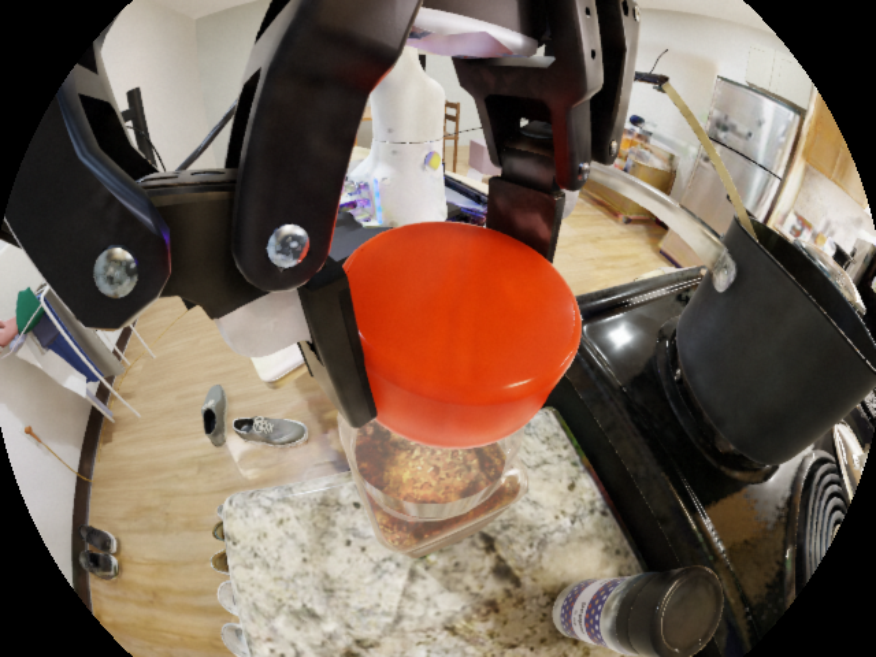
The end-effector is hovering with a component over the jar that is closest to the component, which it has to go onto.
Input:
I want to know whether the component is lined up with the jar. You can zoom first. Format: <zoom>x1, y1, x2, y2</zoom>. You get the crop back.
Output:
<zoom>240, 200, 620, 580</zoom>
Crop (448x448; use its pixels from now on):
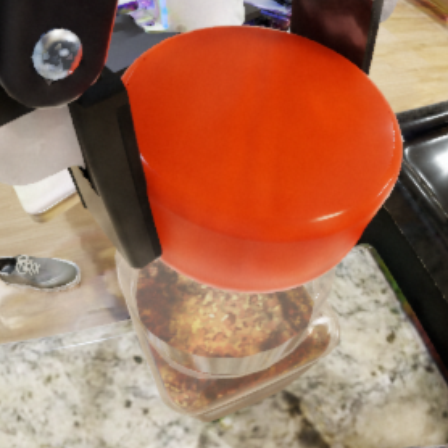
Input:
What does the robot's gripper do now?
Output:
Tilt the component's back end 5.0 degrees to the left and 2.5 degrees further from the camera, pivoting on its leading end. Move the component 4 mm to the left and 14 mm nearer to the camera. Then push it straight on.
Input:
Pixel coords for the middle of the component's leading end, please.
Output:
(248, 171)
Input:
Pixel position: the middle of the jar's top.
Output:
(225, 247)
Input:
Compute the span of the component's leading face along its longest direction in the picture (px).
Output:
249 px
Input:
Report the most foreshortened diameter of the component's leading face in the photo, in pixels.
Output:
200 px
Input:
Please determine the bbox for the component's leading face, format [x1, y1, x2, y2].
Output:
[119, 90, 366, 294]
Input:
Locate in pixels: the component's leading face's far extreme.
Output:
(252, 91)
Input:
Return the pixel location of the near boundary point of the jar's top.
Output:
(215, 358)
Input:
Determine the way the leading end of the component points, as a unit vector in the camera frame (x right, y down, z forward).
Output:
[-0.12, 0.66, 0.75]
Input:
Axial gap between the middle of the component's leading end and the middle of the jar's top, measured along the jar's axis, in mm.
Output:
11 mm
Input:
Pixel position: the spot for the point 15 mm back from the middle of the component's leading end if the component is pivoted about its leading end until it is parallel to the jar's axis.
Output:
(253, 121)
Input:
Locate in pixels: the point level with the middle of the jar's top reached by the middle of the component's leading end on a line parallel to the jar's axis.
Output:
(245, 201)
